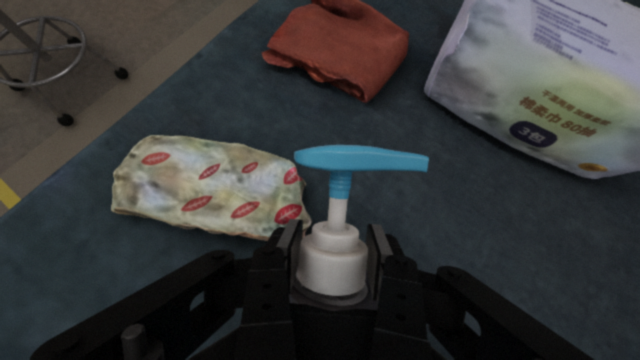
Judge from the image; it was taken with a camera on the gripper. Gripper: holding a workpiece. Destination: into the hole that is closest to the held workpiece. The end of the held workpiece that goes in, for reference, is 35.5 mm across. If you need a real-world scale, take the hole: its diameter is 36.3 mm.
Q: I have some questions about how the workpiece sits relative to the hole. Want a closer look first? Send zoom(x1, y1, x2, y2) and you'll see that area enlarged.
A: zoom(200, 60, 480, 340)
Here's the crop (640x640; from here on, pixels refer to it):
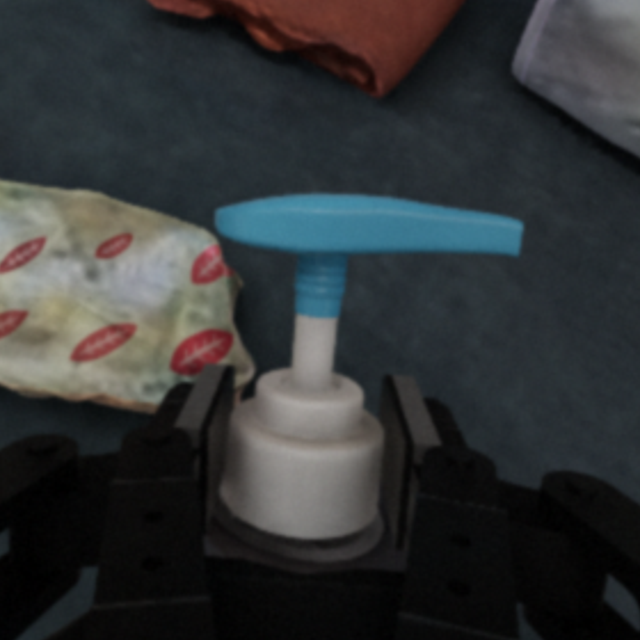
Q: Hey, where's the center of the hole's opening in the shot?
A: (293, 501)
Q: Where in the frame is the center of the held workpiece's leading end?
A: (299, 495)
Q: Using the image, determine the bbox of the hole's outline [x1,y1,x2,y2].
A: [219, 462, 367, 549]
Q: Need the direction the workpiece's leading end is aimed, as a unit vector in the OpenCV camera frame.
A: [-0.08, 0.98, 0.15]
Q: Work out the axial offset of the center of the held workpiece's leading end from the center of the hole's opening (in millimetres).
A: 5.3
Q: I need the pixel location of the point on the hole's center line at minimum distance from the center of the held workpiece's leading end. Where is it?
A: (298, 481)
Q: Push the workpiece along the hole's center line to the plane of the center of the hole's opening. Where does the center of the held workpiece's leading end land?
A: (294, 516)
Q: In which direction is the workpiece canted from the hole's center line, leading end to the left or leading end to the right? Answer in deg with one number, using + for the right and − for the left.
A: 7
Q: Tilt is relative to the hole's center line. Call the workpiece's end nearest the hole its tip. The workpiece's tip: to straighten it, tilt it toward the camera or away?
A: Away, by 2°.
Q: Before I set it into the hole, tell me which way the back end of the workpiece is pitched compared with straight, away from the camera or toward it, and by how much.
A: Away from the camera by 2°
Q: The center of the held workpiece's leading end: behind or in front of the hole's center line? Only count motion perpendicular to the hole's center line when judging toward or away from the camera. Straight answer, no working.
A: in front
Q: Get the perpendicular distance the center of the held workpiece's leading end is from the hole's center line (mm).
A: 6.3
